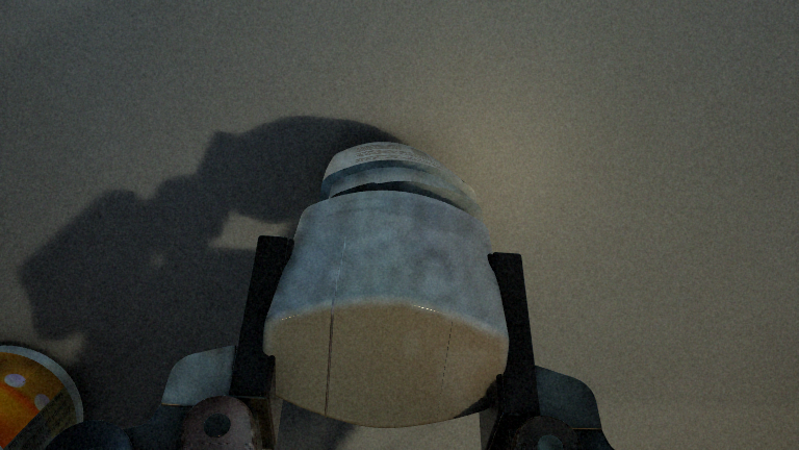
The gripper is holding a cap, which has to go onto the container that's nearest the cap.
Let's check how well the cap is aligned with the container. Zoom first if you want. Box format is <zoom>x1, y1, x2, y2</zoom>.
<zoom>230, 70, 560, 400</zoom>
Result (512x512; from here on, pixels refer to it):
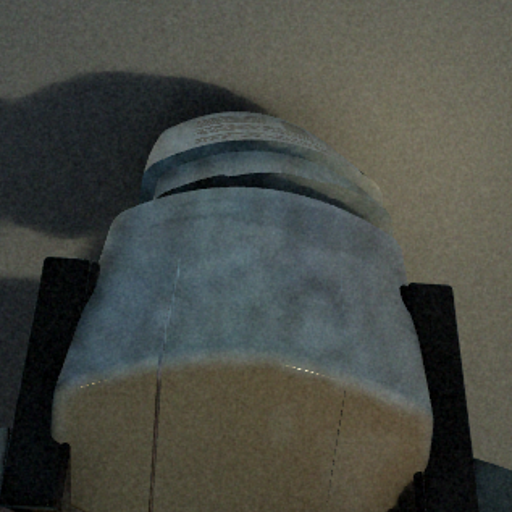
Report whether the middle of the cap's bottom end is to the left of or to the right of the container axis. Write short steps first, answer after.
Leading end at (253, 276), container at (270, 251)
Gap along the axis ≈ 6.7 mm
Pushed straight on, it lands at (251, 267)
Its miss has a component of 19.4 px to the left
Scale that way ≈ 6.24 px/mm
Offset = 19.4 / 6.24 = 3.1 mm
Final answer: Left
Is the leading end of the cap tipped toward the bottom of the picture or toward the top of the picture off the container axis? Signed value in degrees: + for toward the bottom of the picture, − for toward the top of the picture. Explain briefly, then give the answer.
Leading end at (253, 276)
30 mm back along its center line: (248, 388)
If it were straight, that would be at (266, 328)
The difference has a component of 62.1 px toward the bottom of the picture
At about 7.5 px/mm, that's 62.1 / 7.5 = 8.3 mm
Its tail end leans asin(8.3 / 30) = 16° that way, so its leading end points toward the top of the picture
Final answer: -16
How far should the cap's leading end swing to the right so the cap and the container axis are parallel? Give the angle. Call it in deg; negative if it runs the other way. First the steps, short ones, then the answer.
Leading end at (253, 276)
30 mm back along its center line: (248, 388)
If it were straight, that would be at (266, 328)
The difference has a component of 16.6 px to the left
At about 7.78 px/mm, that's 16.6 / 7.78 = 2.1 mm
Its tail end leans asin(2.1 / 30) = 4° that way, so its leading end points to the right
Final answer: -4
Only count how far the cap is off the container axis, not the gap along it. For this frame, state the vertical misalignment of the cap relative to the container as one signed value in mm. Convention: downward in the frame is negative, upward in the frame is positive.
-2.6 mm
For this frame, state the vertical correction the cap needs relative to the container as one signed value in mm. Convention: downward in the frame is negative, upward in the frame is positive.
+2.6 mm
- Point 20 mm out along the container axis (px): (280, 279)
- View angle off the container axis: 12°
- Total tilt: 17°
